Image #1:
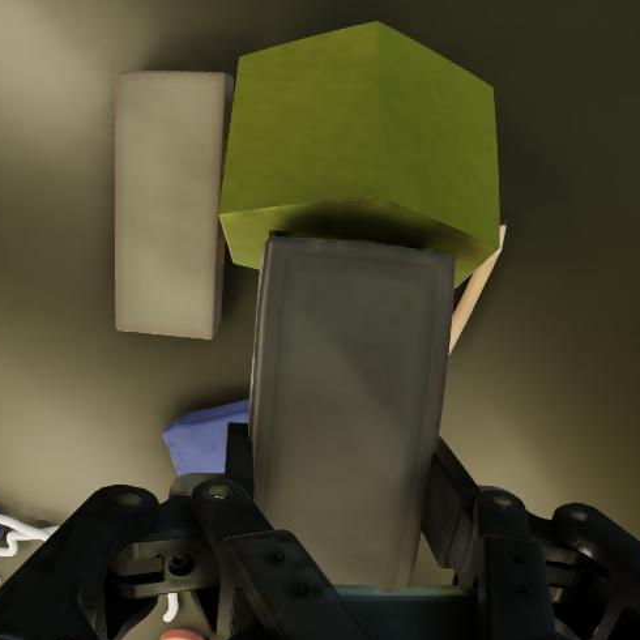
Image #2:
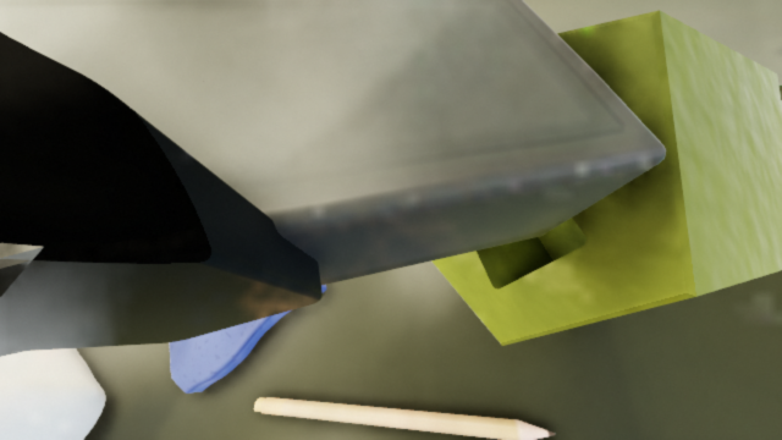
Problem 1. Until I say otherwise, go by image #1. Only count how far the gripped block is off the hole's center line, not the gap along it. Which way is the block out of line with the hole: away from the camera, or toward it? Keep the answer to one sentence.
It is out of line toward the camera.
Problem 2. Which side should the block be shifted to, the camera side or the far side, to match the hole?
The far side, 25 mm.
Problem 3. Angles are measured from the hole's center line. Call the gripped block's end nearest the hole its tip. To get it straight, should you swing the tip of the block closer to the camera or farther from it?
farther
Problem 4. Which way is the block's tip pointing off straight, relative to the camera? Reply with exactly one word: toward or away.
toward
